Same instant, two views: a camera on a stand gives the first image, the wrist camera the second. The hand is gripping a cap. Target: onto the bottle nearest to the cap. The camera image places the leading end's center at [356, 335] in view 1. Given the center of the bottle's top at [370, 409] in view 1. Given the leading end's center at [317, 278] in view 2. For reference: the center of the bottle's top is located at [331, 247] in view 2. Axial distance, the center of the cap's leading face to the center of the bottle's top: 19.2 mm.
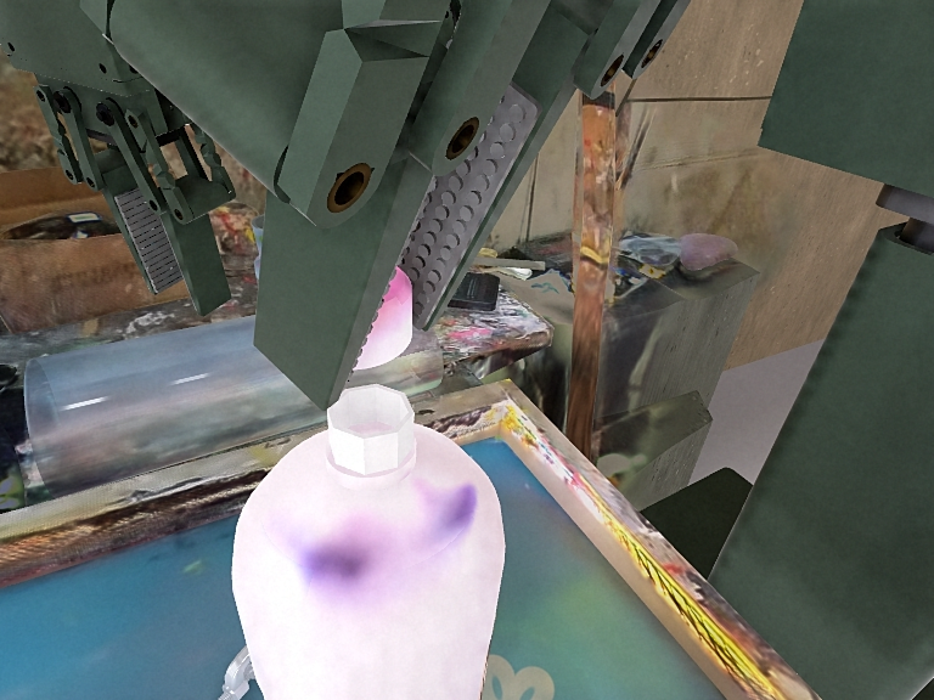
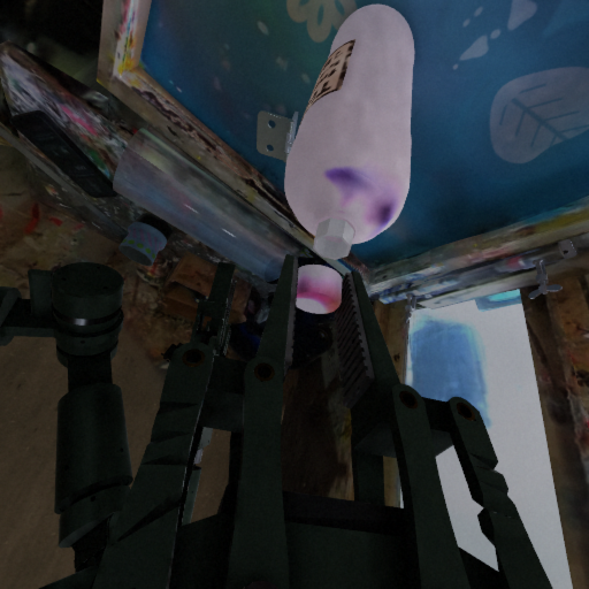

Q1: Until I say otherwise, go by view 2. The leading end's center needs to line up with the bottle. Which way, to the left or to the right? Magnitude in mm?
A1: 3.4 mm right
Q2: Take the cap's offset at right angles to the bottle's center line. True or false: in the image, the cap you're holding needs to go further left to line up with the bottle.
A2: False
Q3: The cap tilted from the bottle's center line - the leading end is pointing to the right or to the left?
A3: left
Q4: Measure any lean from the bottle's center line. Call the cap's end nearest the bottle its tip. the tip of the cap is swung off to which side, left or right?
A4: left
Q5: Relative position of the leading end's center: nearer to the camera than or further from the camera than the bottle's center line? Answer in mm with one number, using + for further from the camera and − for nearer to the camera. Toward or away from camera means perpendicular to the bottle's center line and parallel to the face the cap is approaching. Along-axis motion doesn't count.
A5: +5.7
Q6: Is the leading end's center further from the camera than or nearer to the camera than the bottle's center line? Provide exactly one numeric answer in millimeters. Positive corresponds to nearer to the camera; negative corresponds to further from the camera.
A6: -5.7
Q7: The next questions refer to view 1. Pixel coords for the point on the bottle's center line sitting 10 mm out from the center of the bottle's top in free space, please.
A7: [370, 378]
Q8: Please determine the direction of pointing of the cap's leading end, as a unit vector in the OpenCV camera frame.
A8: [-0.05, 0.78, 0.63]
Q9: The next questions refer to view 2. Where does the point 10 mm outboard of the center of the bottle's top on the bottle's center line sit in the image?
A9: [328, 261]
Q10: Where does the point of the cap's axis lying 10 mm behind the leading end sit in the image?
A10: [315, 294]
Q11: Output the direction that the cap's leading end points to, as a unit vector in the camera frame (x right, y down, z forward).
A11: [0.14, -0.86, 0.49]
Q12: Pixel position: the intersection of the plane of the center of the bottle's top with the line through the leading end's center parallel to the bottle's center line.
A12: [324, 252]
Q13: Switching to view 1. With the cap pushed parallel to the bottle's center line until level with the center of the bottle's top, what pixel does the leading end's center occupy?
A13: [358, 396]
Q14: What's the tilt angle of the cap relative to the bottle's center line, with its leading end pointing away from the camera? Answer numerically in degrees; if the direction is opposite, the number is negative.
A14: +5
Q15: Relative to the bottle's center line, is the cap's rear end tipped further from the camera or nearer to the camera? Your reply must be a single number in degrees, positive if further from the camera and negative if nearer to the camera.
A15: -5
